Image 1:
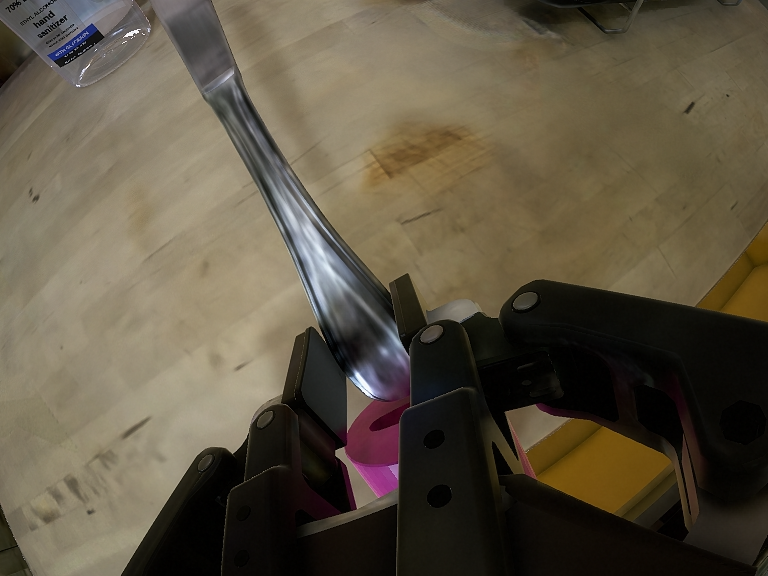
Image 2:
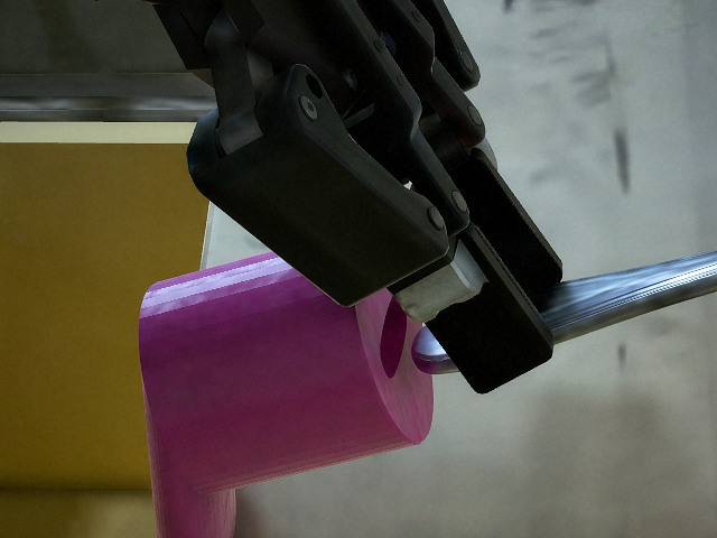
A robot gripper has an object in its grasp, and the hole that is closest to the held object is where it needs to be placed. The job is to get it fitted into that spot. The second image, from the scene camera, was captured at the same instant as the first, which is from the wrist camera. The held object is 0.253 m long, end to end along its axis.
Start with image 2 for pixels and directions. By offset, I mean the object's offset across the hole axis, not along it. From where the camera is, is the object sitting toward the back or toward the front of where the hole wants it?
back

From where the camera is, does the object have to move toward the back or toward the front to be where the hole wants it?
front

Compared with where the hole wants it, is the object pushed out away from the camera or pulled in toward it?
Pushed out

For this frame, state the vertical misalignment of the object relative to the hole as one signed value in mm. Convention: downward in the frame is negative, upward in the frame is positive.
-4.9 mm

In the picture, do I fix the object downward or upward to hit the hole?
Fix it upward in the picture.

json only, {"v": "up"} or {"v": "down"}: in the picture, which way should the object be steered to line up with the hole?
{"v": "up"}
